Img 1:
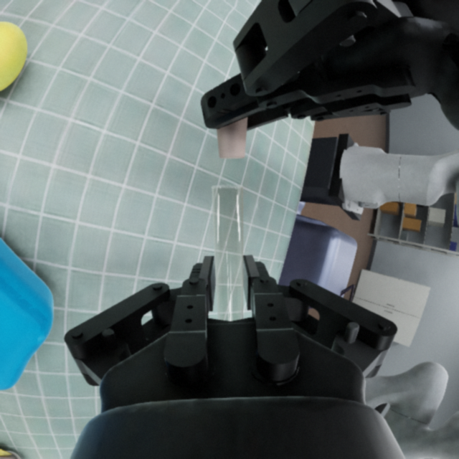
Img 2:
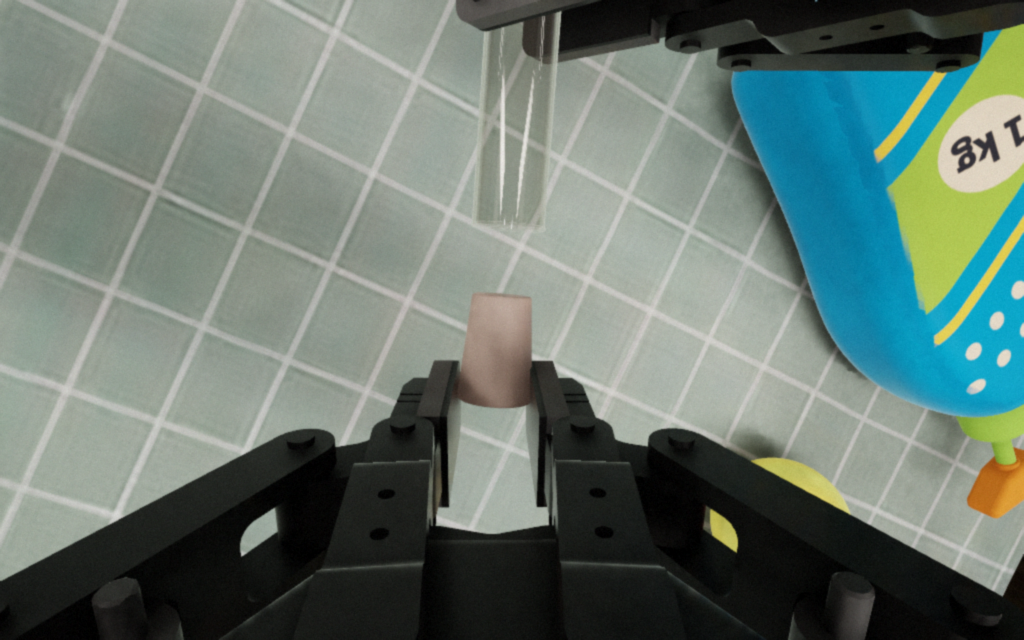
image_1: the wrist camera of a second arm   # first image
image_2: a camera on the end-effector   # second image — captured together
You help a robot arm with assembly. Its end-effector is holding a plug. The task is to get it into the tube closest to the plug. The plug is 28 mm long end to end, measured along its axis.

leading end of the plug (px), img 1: (231, 158)
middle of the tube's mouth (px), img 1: (227, 185)
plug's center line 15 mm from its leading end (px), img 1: (231, 133)
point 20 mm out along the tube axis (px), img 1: (226, 153)
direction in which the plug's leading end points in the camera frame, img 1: [0.01, 0.97, 0.24]
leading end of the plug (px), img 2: (502, 294)
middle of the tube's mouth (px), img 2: (508, 229)
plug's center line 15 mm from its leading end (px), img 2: (497, 352)
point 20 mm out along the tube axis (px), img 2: (502, 305)
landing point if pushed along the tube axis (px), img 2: (506, 228)
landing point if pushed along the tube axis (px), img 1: (232, 185)

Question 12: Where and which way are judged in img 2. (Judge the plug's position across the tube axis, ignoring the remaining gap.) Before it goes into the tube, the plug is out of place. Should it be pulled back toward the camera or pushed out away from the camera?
Pushed out
